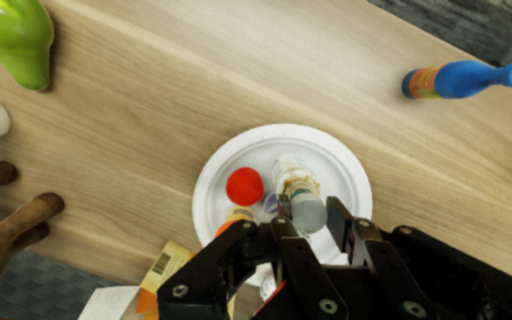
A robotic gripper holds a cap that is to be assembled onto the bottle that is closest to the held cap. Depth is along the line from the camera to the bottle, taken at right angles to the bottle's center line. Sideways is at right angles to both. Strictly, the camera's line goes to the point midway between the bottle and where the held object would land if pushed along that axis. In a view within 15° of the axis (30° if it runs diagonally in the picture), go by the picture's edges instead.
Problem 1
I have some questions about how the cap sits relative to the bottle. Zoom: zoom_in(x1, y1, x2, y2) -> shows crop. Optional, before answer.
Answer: zoom_in(250, 140, 350, 240)
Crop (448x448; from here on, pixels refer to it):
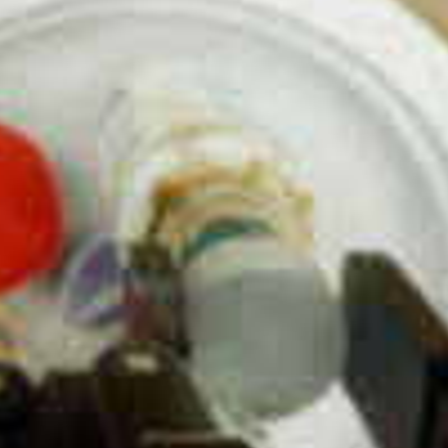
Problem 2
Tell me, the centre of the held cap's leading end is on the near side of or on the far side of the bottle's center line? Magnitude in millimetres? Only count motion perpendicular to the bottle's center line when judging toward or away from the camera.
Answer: 4 mm to the near side
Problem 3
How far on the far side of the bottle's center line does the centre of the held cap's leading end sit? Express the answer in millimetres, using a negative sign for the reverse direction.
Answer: -4
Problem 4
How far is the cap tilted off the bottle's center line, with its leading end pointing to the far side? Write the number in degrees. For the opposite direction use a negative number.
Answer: 1
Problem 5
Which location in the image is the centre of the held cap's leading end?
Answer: [249, 312]
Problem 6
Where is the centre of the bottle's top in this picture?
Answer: [233, 267]
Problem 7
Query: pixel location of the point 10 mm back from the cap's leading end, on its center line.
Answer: [261, 342]
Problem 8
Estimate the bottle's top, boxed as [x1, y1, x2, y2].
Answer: [177, 214, 290, 319]
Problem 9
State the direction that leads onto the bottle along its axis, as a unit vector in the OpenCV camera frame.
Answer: [0.01, -0.25, 0.97]
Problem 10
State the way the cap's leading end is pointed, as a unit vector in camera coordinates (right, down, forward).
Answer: [0.02, -0.24, 0.97]
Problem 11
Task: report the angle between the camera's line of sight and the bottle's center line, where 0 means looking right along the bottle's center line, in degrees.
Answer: 26
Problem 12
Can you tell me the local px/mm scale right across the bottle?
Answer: 5.4
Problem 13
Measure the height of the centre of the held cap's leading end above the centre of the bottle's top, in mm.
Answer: 25
